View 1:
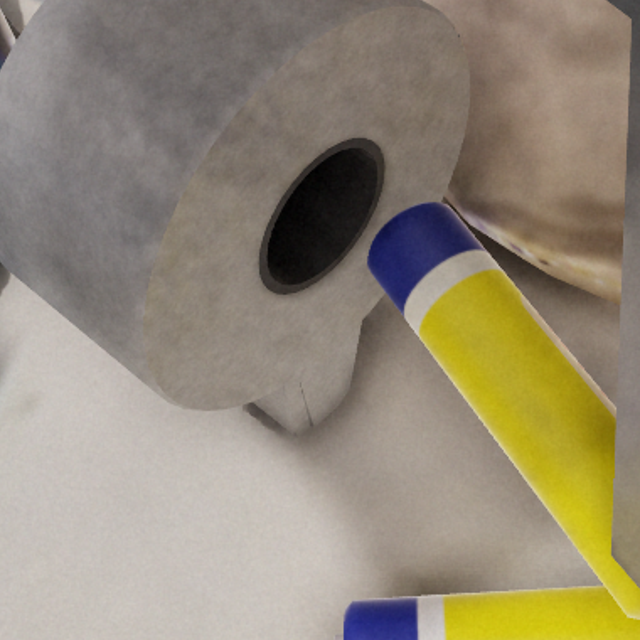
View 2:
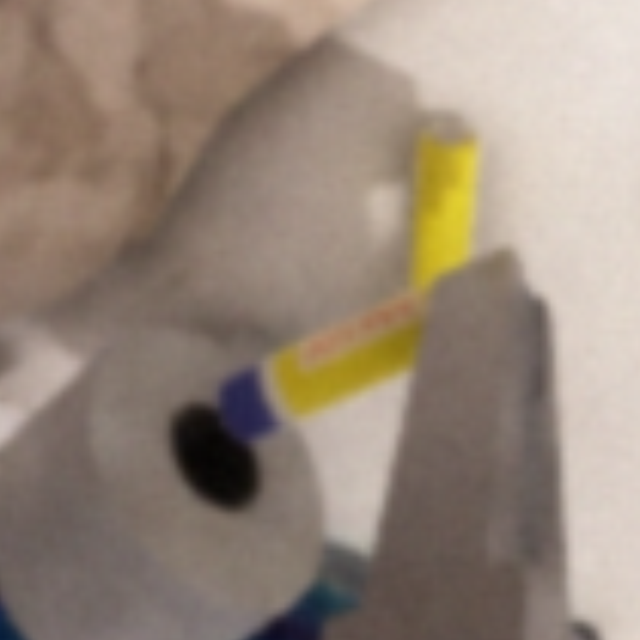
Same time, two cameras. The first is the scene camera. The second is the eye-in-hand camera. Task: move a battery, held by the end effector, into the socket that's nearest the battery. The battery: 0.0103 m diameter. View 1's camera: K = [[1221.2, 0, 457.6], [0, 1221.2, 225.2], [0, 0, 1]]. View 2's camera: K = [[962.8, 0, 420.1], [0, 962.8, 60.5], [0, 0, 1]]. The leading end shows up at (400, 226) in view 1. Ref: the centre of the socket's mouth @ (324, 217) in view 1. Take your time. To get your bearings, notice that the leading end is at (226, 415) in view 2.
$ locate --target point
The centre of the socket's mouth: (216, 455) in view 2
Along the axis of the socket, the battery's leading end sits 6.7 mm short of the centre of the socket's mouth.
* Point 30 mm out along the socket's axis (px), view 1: (562, 382)
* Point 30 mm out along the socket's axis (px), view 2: (353, 340)
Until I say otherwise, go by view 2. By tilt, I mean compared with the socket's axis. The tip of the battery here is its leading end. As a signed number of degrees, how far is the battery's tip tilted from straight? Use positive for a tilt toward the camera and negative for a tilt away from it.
+8°
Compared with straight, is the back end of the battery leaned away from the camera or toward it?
Away from the camera
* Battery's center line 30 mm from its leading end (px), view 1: (580, 455)
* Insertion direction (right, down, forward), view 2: [-0.72, 0.66, 0.23]
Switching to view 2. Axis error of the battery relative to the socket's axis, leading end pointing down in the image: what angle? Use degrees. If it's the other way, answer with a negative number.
-15
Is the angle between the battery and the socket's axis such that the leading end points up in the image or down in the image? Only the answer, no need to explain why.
Up
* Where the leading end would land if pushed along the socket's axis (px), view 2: (197, 440)
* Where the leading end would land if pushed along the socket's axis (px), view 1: (351, 193)
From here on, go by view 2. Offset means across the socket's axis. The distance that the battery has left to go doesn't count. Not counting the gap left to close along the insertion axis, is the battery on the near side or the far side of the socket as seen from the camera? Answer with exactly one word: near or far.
near
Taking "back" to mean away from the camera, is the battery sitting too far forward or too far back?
too far forward
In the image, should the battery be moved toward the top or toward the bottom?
Bottom
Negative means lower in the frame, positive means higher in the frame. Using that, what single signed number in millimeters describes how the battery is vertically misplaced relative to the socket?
+3.7 mm
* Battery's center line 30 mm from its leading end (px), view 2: (401, 334)
